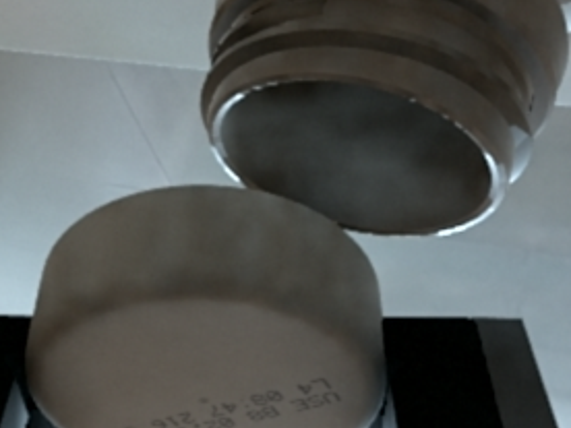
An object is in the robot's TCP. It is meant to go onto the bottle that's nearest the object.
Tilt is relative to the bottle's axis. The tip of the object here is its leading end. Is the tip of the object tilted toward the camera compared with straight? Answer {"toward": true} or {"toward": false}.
{"toward": false}
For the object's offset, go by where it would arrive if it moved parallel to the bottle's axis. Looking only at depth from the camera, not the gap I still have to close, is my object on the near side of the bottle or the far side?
It's on the far side.
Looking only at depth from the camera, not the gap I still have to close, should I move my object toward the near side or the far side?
Toward the near side.
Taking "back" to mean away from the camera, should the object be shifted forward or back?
forward
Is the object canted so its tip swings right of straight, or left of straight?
Left
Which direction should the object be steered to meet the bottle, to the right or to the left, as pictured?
It should be steered to the right.
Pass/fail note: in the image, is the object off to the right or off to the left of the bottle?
Off to the left
